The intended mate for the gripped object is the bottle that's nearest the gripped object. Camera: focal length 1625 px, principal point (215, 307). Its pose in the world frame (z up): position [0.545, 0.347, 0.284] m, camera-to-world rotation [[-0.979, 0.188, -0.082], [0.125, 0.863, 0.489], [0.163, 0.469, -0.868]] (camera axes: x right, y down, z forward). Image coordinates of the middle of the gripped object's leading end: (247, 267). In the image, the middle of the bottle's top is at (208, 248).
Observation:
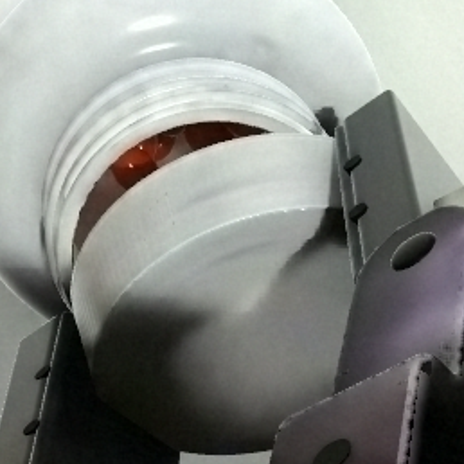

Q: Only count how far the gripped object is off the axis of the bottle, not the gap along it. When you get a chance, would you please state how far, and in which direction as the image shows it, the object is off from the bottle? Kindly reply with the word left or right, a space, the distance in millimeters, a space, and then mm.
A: right 3.4 mm

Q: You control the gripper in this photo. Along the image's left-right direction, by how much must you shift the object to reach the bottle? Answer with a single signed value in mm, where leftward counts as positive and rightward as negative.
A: +3.4 mm

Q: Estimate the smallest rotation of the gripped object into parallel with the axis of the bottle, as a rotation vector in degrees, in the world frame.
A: [20, 2, 0]

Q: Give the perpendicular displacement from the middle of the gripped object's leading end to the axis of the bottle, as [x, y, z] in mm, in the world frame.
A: [3.4, 0.3, 0.0]

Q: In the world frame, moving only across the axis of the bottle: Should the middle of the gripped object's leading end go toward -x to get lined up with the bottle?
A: no

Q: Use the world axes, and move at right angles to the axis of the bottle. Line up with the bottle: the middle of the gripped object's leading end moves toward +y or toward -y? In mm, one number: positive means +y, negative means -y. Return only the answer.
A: 0.3

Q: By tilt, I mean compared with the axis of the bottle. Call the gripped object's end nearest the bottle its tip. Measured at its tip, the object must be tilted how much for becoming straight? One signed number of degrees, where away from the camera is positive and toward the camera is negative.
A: +20°

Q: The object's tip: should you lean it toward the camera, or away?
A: away
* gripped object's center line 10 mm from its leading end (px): (270, 333)
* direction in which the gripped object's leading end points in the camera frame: [-0.23, -0.72, 0.65]
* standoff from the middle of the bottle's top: 7.0 mm
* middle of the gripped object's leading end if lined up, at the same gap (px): (217, 276)
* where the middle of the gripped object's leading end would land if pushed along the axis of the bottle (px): (236, 240)
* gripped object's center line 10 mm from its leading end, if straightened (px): (264, 310)
